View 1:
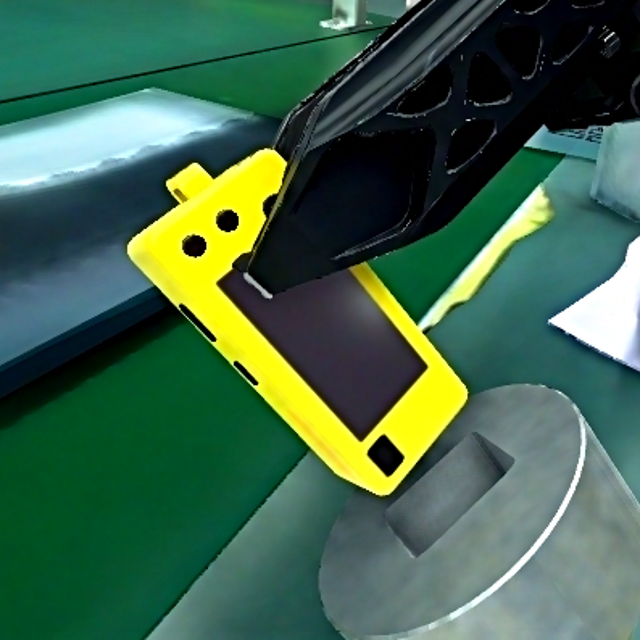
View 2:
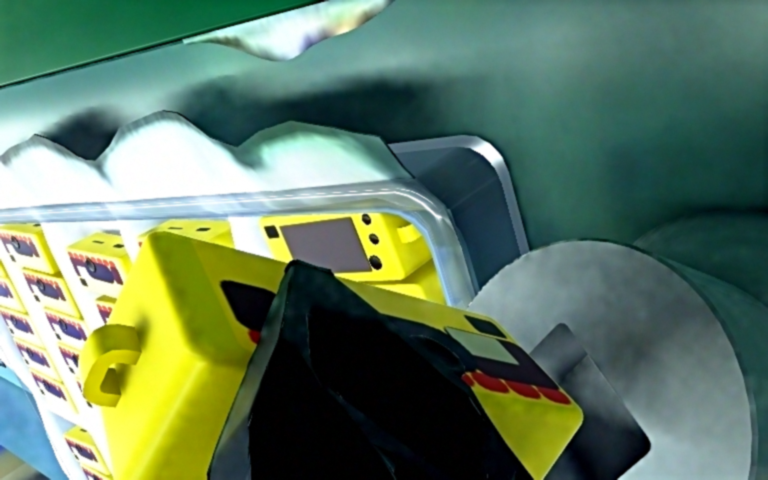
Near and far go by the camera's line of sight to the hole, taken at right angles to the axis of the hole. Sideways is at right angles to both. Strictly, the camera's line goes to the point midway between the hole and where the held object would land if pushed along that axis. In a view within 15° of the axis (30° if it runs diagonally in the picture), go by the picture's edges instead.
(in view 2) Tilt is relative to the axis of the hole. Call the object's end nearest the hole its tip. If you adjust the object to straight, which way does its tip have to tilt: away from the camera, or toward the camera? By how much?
Away from the camera, 2 degrees

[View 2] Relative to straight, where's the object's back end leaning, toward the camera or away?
It's leaning away from the camera.

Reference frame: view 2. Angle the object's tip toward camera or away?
away

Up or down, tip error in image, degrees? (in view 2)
Down 2°

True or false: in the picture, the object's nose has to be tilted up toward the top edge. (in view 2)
True

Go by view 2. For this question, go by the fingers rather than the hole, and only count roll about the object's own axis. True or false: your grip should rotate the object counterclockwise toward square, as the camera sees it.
False

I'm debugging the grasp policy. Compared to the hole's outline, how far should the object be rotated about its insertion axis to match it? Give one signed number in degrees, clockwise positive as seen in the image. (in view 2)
12°

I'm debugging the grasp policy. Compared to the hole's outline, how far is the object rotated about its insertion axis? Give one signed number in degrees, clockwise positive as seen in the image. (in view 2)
-12°
